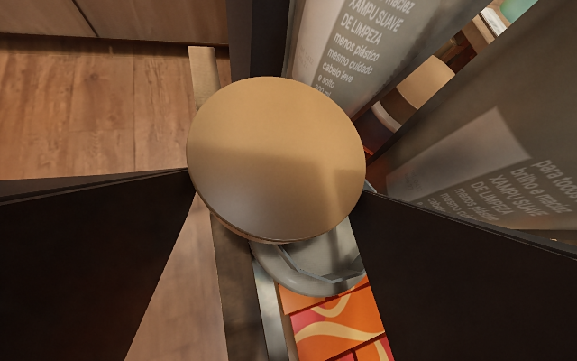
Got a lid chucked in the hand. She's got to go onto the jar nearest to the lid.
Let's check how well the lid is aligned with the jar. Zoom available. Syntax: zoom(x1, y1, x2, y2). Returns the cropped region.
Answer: zoom(80, 0, 440, 360)
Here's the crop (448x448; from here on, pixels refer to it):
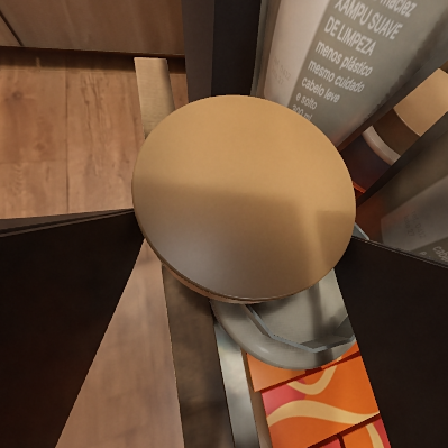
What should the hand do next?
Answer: Shift the lid 32.6 mm to the right and 21.9 mm toward the bottom of the picture. Then slide it straight on.
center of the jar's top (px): [312, 266]
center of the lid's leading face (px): [245, 205]
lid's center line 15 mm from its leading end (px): [252, 188]
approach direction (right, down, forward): [-0.22, 0.32, 0.92]
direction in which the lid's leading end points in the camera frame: [-0.23, 0.32, 0.92]
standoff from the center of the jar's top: 10.7 mm
